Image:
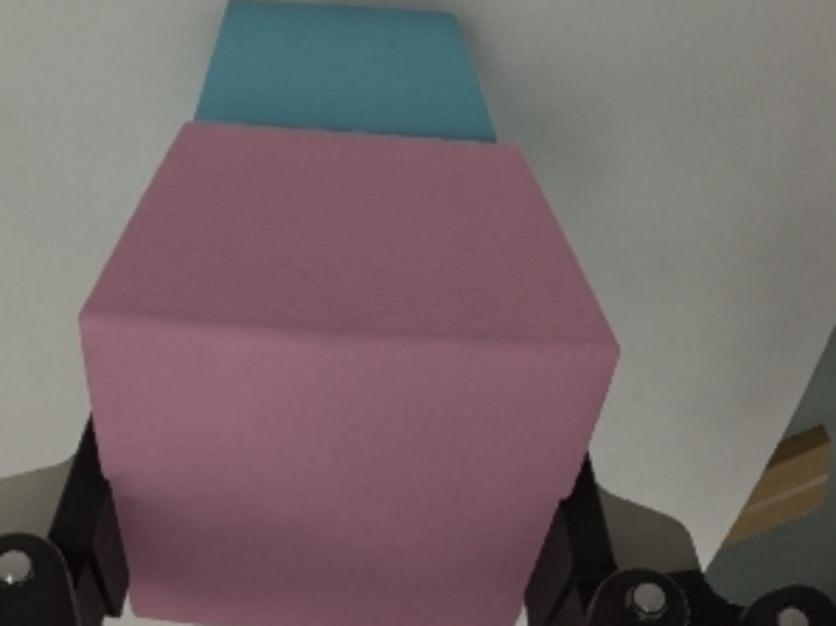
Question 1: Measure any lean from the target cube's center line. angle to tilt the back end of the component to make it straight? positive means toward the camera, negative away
-11.8°
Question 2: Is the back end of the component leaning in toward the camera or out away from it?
toward
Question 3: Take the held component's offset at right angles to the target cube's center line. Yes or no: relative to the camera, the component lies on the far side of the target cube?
No
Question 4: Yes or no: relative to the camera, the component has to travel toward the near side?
No
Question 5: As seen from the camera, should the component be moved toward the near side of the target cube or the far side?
far
